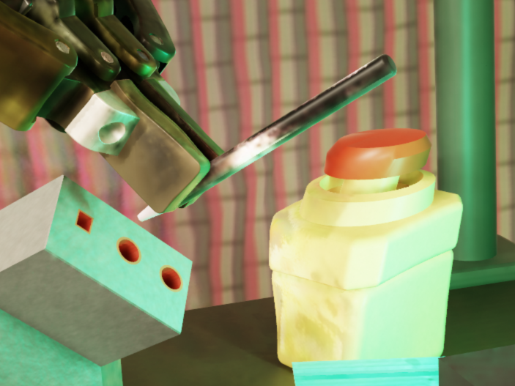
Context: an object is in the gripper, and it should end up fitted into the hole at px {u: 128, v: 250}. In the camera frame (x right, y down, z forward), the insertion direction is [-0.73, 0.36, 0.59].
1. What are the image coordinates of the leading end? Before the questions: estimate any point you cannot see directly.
(139, 218)
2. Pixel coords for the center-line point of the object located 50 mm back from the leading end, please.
(266, 141)
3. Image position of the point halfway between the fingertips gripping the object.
(195, 187)
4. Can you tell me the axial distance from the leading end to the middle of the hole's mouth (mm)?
12.8 mm
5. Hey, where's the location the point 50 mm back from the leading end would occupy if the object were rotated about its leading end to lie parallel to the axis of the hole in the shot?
(257, 159)
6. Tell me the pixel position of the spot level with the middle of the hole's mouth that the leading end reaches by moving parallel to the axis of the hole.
(112, 232)
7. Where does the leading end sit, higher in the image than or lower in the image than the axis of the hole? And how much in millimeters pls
higher, 7.7 mm
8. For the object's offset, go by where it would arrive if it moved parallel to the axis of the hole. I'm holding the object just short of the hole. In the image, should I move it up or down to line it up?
down
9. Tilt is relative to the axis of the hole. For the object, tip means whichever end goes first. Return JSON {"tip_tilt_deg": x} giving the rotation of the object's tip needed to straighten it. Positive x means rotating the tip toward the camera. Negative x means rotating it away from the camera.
{"tip_tilt_deg": -11.9}
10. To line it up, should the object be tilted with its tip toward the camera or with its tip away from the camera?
Tilt it 11.9° with its tip away from the camera.
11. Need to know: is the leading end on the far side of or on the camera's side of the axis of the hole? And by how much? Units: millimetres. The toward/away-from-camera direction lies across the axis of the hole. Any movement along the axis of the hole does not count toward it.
camera's side, 3.0 mm
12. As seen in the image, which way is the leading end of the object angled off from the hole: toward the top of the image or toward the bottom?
bottom
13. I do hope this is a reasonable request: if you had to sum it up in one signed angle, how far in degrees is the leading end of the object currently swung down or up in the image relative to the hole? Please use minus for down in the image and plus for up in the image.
-4.1°
